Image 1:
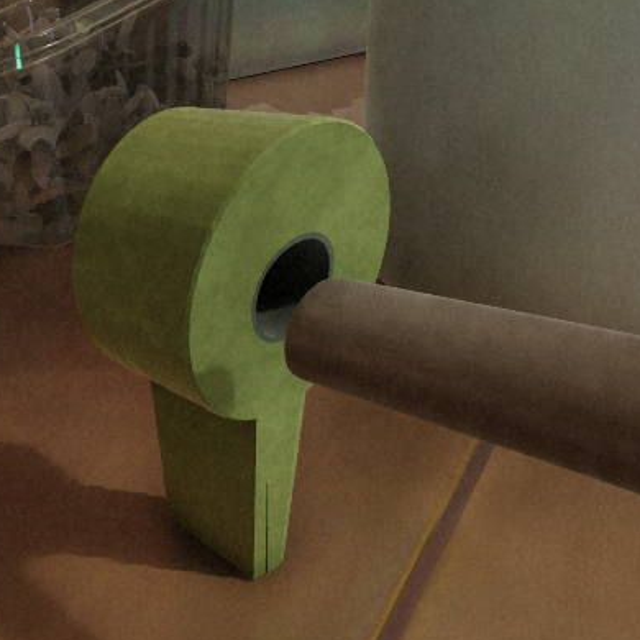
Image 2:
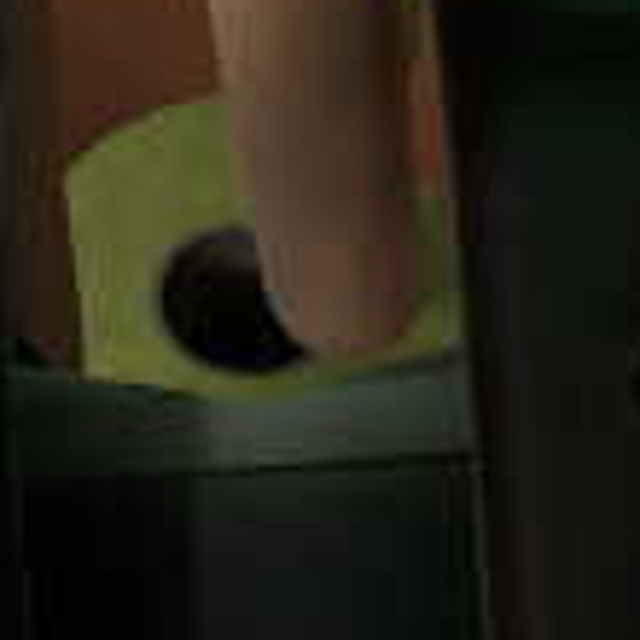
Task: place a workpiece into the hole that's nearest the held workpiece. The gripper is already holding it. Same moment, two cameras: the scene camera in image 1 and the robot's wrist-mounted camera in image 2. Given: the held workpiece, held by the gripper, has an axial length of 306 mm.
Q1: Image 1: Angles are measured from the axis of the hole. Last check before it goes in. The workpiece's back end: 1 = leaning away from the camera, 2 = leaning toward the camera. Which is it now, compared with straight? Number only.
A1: 1
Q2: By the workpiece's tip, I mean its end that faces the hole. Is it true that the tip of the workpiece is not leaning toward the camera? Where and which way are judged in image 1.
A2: No
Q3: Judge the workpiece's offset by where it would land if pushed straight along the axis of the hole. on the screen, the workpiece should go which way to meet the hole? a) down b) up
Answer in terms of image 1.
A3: b
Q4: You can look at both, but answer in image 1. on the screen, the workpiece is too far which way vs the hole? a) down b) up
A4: a
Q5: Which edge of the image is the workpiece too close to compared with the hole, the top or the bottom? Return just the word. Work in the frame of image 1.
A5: bottom
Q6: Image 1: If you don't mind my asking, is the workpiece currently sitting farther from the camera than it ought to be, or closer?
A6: closer
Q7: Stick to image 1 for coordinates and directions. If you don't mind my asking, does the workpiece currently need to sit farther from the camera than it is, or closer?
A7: farther
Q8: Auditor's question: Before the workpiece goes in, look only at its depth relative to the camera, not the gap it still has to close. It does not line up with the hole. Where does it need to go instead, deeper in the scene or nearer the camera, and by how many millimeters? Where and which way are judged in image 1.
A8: Deeper in the scene, 8.6 mm
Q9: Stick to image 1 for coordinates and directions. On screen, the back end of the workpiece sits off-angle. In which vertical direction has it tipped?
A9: Up
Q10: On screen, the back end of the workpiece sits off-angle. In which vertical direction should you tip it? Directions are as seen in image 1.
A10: Down
